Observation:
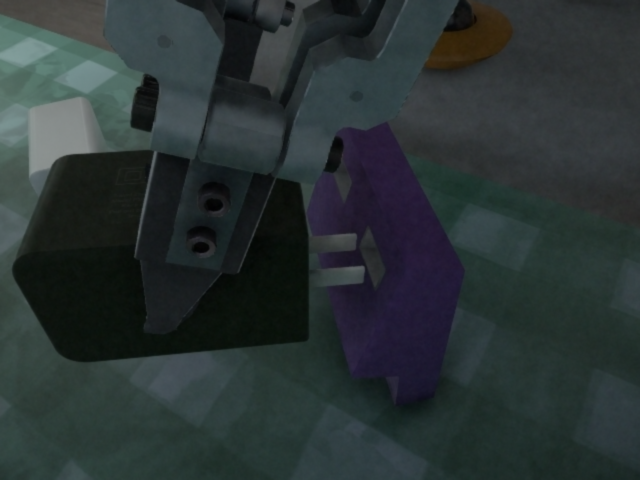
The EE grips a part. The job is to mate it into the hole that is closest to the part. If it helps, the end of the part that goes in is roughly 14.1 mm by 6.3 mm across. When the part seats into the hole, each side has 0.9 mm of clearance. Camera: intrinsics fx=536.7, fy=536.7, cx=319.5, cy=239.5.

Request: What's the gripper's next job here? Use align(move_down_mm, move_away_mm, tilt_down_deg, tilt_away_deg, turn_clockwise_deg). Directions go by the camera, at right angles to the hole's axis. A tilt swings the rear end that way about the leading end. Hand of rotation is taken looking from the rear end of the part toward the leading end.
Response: align(-0.1, 1.7, -6, -13, 0)
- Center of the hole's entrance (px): (371, 257)
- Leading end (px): (360, 257)
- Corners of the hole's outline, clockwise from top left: (368, 228), (384, 268), (374, 288), (360, 247)
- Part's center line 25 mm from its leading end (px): (269, 264)
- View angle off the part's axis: 81°
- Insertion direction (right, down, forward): [0.95, 0.04, 0.32]
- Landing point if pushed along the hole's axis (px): (374, 258)
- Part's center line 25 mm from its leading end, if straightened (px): (272, 254)
